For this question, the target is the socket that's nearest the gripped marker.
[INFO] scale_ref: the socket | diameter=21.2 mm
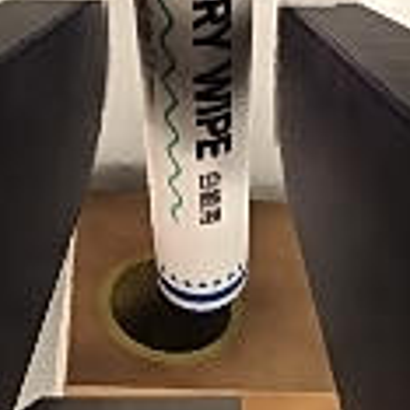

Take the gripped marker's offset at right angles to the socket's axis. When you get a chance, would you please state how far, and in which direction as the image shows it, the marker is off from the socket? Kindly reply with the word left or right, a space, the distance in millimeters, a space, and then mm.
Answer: right 4.7 mm
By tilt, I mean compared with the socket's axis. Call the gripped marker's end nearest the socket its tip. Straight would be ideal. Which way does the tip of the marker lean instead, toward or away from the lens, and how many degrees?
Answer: Away from the lens, 13.9°
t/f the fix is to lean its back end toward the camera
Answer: false
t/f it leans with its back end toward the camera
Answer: true
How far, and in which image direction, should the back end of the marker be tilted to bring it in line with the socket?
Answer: 8.3° to the right
